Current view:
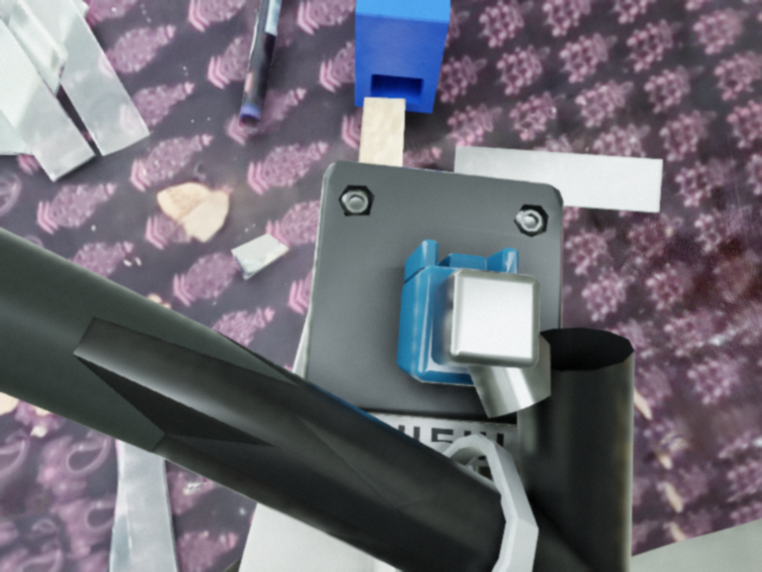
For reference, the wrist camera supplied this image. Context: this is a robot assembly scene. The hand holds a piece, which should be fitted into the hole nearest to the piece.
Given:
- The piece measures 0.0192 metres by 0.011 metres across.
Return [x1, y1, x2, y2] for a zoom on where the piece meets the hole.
[330, 60, 480, 210]
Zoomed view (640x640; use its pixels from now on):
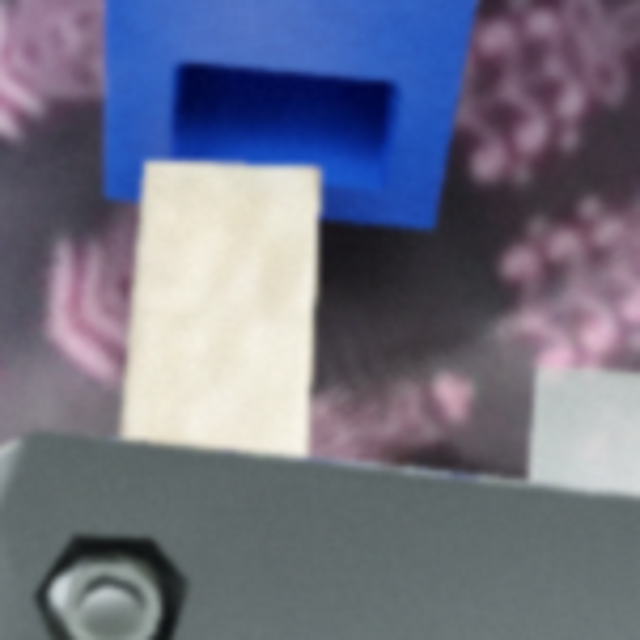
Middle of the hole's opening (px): (282, 127)
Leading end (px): (232, 196)
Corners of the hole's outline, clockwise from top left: (173, 60), (403, 82), (385, 190), (169, 169)
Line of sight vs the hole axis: 47°
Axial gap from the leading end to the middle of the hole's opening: 3 mm
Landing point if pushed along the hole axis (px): (234, 176)
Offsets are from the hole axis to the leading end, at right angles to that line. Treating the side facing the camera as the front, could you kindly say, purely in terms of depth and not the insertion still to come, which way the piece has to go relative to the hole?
Toward the front
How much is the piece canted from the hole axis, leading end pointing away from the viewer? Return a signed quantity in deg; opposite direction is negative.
1
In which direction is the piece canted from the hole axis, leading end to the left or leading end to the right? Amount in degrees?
1° left
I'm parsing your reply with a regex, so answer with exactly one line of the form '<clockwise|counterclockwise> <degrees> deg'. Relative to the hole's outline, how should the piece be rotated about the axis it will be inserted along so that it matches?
clockwise 3 deg
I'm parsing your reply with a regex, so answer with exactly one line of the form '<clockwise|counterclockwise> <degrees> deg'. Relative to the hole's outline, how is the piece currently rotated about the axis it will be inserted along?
counterclockwise 3 deg
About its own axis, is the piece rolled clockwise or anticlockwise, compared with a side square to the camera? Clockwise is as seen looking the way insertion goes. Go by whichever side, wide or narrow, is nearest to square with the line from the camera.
Anticlockwise
